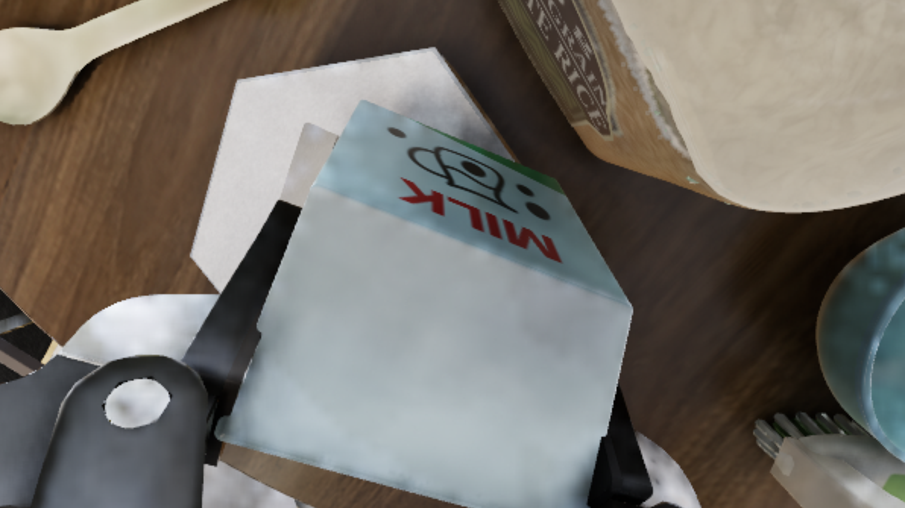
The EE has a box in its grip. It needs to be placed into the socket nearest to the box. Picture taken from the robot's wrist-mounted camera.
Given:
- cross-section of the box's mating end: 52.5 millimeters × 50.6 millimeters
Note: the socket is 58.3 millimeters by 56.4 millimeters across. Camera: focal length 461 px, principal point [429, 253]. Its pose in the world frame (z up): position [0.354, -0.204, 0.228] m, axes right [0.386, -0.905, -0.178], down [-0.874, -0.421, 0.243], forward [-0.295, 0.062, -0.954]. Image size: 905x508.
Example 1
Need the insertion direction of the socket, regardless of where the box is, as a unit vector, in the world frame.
[0.00, 0.00, -1.00]
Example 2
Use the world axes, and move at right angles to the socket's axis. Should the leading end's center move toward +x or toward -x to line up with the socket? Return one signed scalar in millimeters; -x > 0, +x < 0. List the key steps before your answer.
Move to the right ≈ -24.3 mm, along [0.39, -0.92, 0.00]
Move toward the bottom of the picture ≈ 9.9 mm, along [-0.92, -0.39, 0.00]
x: -24.3 × 0.39 + 9.9 × -0.92 = -18.6 mm
=> 18.6
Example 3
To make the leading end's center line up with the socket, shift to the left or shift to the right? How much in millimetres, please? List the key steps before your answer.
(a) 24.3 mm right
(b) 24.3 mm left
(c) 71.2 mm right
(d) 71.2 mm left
Leading end at [423, 224], socket at [358, 242]
Gap along the axis ≈ 17.1 mm
Pushed straight in, it lands at [434, 213]
Its miss has a component of 76.3 px to the right
Scale that way ≈ 3.14 px/mm
Offset = 76.3 / 3.14 = 24.3 mm
=> b
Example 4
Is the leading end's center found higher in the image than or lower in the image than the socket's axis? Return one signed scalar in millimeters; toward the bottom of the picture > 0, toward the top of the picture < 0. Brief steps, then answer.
Leading end at [423, 224], socket at [358, 242]
Gap along the axis ≈ 17.1 mm
Pushed straight in, it lands at [434, 213]
Its miss has a component of 31.2 px toward the top of the picture
Scale that way ≈ 3.16 px/mm
Offset = 31.2 / 3.16 = 9.9 mm
=> -9.9
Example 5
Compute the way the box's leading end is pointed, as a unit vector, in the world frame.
[0.20, 0.26, -0.94]
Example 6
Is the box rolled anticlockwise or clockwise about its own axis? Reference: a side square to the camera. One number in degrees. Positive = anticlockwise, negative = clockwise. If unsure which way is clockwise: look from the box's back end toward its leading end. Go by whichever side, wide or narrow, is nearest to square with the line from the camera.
-20
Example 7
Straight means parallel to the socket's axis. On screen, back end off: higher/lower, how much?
Lower, 16°
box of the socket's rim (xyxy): [253, 120, 479, 353]
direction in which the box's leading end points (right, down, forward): [0.01, -0.51, 0.86]
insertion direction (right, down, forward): [0.18, -0.24, 0.95]
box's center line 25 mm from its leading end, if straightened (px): [401, 245]
